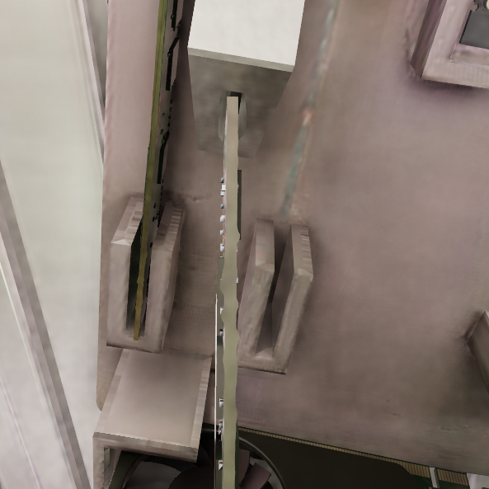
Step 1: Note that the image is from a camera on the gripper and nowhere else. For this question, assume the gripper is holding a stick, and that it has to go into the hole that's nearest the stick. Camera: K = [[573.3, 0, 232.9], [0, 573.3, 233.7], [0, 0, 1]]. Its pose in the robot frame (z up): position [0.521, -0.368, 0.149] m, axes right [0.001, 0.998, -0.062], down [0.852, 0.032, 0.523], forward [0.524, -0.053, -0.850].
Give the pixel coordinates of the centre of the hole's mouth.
(232, 122)

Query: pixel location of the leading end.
(229, 124)

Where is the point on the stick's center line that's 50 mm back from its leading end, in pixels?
(226, 478)

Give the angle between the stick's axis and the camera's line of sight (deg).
78°

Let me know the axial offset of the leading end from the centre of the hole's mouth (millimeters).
3.0 mm

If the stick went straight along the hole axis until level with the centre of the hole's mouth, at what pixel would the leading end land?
(232, 104)

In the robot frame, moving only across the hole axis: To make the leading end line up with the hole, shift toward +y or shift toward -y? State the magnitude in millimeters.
-y, 0.7 mm

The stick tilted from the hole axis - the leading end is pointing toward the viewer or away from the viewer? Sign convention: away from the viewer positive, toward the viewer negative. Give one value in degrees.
-2

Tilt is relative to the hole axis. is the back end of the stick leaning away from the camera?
yes

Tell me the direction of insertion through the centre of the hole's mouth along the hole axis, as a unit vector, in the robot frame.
[-0.81, 0.12, -0.57]

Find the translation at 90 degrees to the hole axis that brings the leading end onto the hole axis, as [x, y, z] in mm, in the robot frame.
[5.9, -0.7, -8.5]

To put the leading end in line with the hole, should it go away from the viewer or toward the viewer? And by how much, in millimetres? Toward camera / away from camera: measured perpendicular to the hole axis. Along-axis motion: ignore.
Away, 10.3 mm

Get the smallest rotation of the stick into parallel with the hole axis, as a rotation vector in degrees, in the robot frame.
[5, -2, -7]

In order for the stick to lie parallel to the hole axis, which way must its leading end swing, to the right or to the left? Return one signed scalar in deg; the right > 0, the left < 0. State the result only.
+9

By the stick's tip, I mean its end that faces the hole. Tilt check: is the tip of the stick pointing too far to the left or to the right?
left

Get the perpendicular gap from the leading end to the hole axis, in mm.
10.3 mm

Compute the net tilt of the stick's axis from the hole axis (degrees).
9°
